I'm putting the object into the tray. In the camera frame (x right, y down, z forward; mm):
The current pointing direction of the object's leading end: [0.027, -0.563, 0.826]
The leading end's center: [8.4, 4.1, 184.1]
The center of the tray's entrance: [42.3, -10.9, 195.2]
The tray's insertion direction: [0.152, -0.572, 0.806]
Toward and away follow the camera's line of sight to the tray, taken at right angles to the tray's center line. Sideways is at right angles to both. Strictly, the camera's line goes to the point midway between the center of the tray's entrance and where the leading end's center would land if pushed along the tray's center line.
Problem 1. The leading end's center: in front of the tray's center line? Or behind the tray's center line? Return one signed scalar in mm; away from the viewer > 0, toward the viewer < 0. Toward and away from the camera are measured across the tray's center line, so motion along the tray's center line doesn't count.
5.4
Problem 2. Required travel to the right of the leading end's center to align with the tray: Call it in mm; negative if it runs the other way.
30.9
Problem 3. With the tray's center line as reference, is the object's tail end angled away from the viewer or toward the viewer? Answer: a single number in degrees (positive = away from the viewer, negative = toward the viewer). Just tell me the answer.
-1
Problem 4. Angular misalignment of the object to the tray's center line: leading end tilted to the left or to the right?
left
